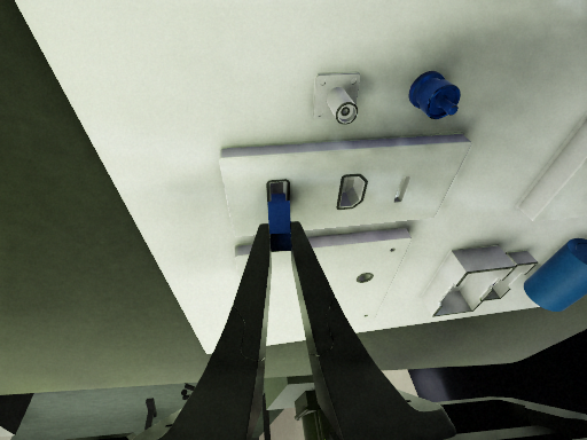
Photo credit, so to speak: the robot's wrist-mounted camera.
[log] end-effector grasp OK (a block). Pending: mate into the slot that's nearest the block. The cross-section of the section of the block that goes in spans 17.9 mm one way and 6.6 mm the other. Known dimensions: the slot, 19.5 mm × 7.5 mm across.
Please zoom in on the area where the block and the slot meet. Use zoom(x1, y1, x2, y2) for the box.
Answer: zoom(230, 150, 350, 270)
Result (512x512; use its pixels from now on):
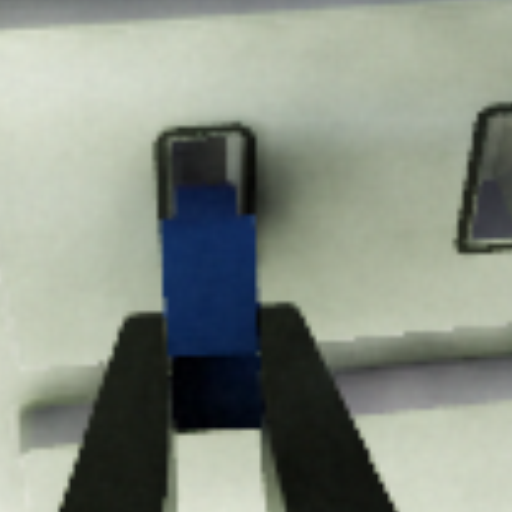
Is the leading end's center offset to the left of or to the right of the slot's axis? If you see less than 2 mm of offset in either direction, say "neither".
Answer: neither
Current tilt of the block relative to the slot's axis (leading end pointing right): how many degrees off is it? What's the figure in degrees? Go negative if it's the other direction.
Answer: 3
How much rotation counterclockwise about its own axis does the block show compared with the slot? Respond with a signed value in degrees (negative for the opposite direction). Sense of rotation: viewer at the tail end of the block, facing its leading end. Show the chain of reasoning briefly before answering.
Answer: Across its leading end, its midline runs from x=178, y=253 to x=236, y=250
Matched to the slot, that would run from x=178, y=253 to x=236, y=250
So it's rolled about 0°
Final answer: 0
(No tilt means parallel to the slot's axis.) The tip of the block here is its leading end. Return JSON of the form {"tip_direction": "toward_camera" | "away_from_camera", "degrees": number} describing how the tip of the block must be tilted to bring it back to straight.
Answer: {"tip_direction": "toward_camera", "degrees": 10}
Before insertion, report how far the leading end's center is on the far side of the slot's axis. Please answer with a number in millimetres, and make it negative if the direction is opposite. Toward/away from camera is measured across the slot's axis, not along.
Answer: 3.5
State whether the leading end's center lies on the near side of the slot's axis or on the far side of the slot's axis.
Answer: far side
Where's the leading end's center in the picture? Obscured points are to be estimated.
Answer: x=207, y=252
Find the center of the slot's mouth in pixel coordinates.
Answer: x=206, y=207
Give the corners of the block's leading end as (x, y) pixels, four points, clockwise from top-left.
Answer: x=174, y=184, x=234, y=182, x=237, y=314, x=181, y=316
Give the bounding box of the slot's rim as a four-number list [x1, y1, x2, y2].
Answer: [169, 136, 240, 272]
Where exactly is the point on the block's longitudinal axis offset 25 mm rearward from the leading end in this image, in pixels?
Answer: x=214, y=388
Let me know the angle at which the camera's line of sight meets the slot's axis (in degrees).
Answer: 40°
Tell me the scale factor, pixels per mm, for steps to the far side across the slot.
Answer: 6.7
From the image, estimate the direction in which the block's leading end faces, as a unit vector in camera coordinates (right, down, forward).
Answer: [-0.07, -0.56, 0.82]
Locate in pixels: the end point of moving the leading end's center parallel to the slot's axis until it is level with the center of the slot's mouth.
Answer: x=203, y=231
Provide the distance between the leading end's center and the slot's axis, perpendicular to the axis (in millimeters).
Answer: 3.6 mm
